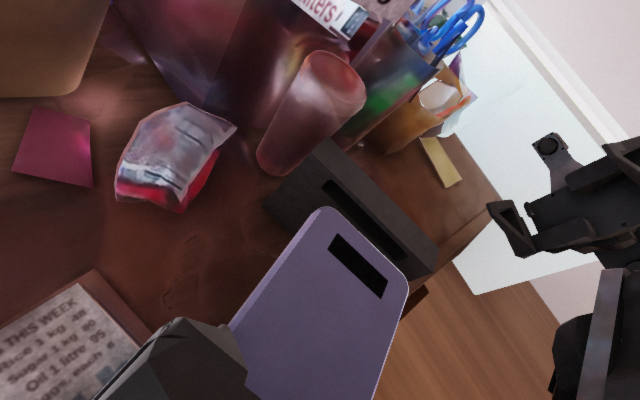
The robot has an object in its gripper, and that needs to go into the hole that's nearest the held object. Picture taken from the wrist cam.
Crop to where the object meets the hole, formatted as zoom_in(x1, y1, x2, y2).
zoom_in(230, 80, 550, 400)
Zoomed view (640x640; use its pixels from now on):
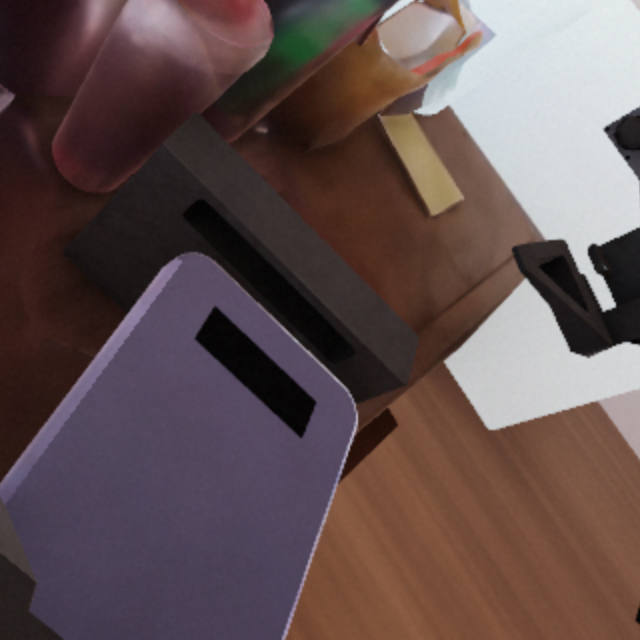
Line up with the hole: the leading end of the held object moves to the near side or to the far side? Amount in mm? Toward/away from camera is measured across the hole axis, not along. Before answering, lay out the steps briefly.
Leading end at x=271, y=327, hole at x=269, y=283
Gap along the axis ≈ 27.7 mm
Pushed straight in, it lands at x=297, y=277
Its miss has a component of 18.9 px to the near side
Scale that way ≈ 2.05 px/mm
Offset = 18.9 / 2.05 = 9.2 mm
Answer: 9.2 mm to the far side
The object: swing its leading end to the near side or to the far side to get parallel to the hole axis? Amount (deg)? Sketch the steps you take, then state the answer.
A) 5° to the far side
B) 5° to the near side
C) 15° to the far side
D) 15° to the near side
Leading end at x=271, y=327
50 mm back along its center line: x=204, y=456
If it were straight, that would be at x=208, y=450
The difference has a component of 8.3 px to the far side
At about 1.99 px/mm, that's 8.3 / 1.99 = 4.2 mm
Its tail end leans asin(4.2 / 50) = 5° that way, so its leading end points to the near side
Answer: A
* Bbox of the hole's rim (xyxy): [180, 195, 360, 365]
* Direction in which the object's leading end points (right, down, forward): [0.46, -0.60, 0.65]
